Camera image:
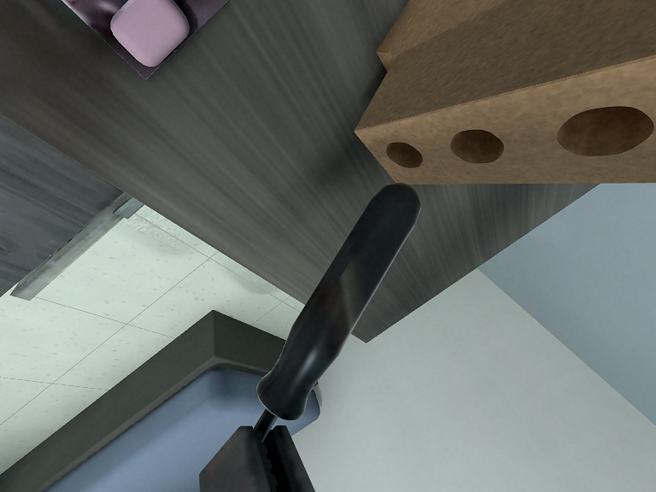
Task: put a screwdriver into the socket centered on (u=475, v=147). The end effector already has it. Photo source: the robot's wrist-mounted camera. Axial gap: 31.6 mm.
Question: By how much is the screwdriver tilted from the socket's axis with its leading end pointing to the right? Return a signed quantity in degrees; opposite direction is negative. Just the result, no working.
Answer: 4
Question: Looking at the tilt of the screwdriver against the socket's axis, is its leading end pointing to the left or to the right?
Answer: Right
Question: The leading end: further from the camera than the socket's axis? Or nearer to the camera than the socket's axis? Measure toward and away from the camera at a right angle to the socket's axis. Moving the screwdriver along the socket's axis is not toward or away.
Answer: Nearer
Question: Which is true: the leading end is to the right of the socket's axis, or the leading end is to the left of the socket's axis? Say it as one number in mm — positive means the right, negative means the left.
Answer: -16.4
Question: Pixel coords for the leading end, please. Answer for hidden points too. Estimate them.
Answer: x=407, y=188
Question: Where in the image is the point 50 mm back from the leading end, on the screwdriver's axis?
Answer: x=337, y=303
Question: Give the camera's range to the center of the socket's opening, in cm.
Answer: 12.7 cm
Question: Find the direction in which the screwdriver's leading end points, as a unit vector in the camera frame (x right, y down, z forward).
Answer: [0.53, -0.84, 0.11]
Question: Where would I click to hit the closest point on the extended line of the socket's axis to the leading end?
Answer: x=444, y=213
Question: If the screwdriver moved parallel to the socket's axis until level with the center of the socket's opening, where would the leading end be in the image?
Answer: x=441, y=121
